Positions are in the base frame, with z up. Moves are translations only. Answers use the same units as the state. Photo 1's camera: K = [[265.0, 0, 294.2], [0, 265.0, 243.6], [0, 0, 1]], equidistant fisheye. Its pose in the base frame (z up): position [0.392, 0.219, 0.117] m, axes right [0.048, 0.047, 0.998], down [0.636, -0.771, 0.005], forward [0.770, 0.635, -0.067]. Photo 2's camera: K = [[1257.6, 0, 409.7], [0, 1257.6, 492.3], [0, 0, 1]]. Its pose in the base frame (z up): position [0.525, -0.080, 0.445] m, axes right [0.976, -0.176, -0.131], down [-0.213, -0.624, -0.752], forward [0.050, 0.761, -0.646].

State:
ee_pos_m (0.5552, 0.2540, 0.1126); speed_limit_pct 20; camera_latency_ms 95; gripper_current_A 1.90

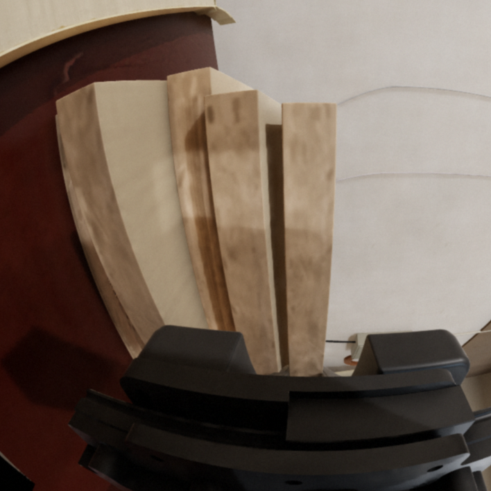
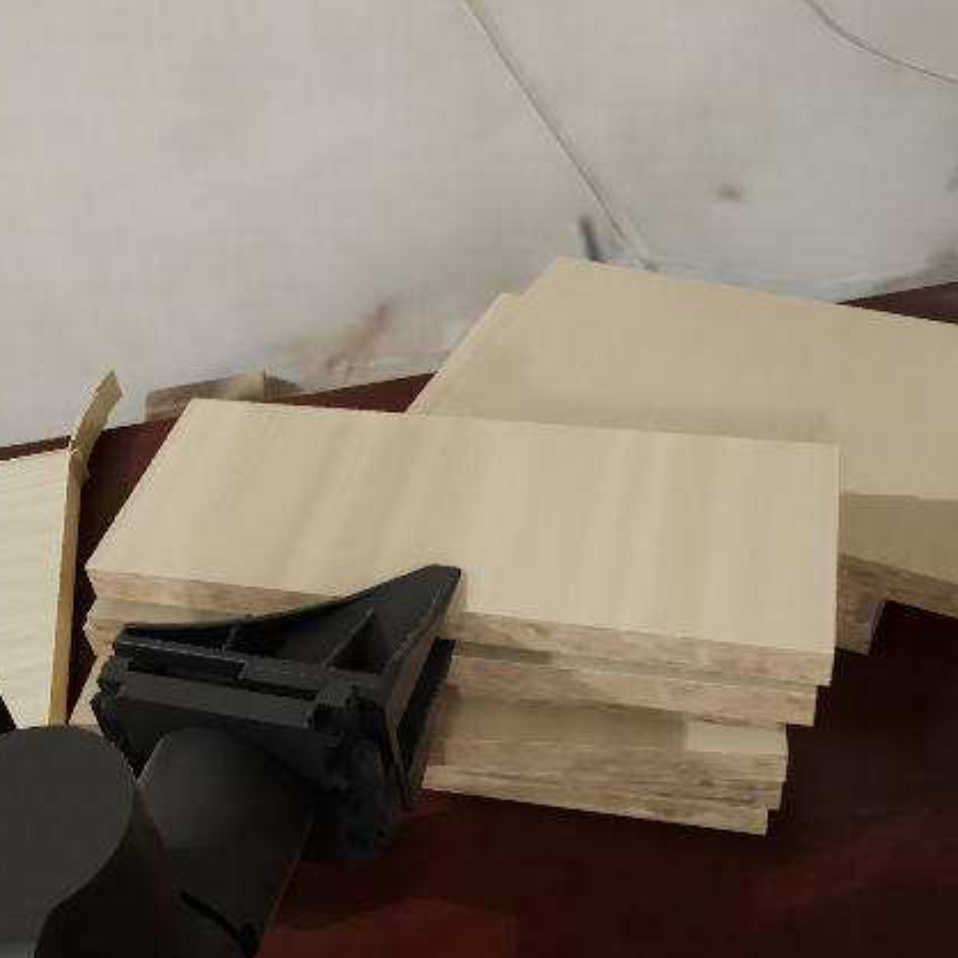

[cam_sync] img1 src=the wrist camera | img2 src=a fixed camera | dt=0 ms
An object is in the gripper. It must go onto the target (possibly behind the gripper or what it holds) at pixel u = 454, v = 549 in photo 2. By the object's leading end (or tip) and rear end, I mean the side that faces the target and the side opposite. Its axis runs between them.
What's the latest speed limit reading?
20%
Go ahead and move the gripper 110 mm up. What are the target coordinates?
(0.5552, 0.2540, 0.2226)
